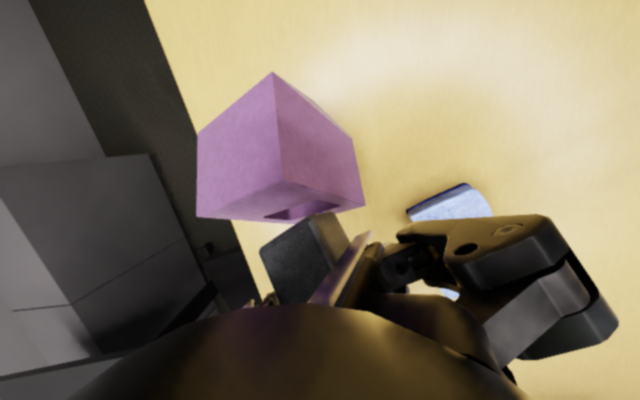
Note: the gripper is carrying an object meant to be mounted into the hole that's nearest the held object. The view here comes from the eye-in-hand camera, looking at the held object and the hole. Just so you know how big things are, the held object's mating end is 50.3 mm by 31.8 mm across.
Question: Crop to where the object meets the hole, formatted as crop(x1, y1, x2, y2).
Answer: crop(230, 170, 400, 340)
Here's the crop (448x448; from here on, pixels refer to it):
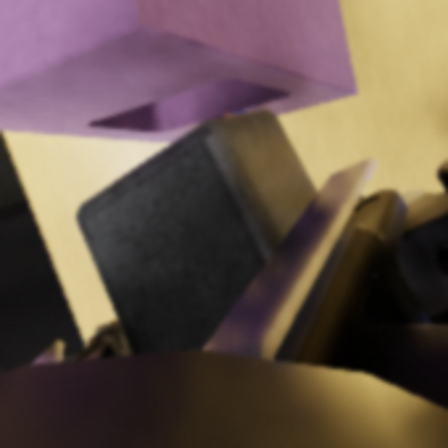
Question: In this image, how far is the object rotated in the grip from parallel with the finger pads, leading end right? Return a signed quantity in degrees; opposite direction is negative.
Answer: 3
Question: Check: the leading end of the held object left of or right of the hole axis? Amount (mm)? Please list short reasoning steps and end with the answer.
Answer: Leading end at (171, 154), hole at (189, 110)
Gap along the axis ≈ 13.8 mm
Pushed straight in, it lands at (165, 101)
Its miss has a component of 22.5 px left
Scale that way ≈ 3.74 px/mm
Offset = 22.5 / 3.74 = 6.0 mm
=> 6.0 mm left
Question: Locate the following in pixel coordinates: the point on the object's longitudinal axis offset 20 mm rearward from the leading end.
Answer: (206, 227)
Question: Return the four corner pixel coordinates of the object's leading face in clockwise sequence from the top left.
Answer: (69, 206), (207, 115), (270, 103), (145, 181)
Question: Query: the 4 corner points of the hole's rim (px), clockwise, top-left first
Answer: (80, 125), (229, 76), (297, 94), (160, 133)
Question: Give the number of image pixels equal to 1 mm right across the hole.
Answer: 3.6
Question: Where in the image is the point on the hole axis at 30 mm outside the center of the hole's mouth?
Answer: (202, 219)
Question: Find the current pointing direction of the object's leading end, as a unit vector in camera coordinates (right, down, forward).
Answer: [-0.46, -0.86, 0.21]
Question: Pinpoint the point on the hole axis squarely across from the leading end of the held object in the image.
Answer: (195, 158)
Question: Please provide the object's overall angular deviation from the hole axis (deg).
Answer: 19
